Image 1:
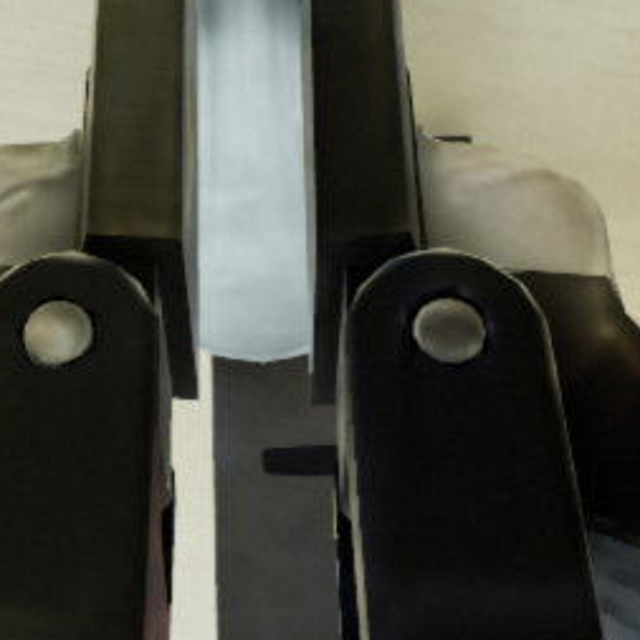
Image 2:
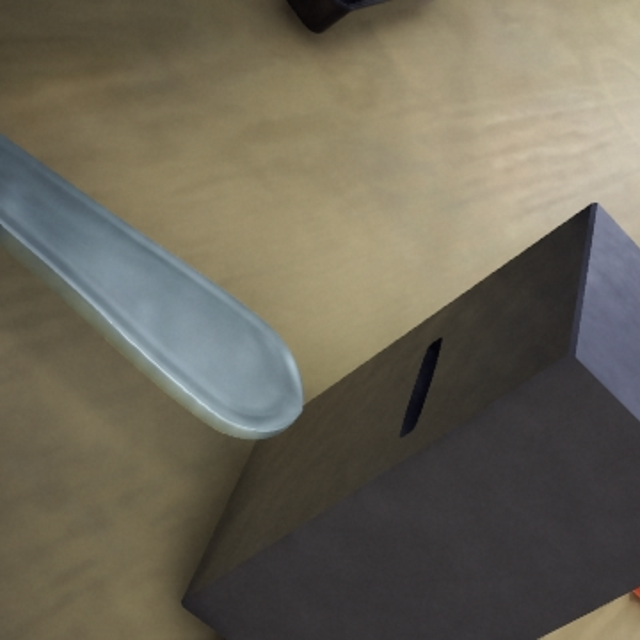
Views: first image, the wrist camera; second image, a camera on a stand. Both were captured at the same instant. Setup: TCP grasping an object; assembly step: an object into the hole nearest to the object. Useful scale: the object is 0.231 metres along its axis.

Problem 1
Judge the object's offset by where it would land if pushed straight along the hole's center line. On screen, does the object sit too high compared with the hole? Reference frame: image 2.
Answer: No

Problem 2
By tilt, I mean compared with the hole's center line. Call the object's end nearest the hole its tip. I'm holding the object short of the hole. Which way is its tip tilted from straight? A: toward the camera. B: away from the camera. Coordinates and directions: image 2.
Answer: A

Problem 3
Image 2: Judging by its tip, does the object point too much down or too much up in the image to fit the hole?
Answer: up

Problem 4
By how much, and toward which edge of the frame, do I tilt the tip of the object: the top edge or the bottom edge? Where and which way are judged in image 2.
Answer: 3° toward the bottom edge

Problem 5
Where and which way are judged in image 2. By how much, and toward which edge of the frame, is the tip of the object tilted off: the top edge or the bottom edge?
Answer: 3° toward the top edge
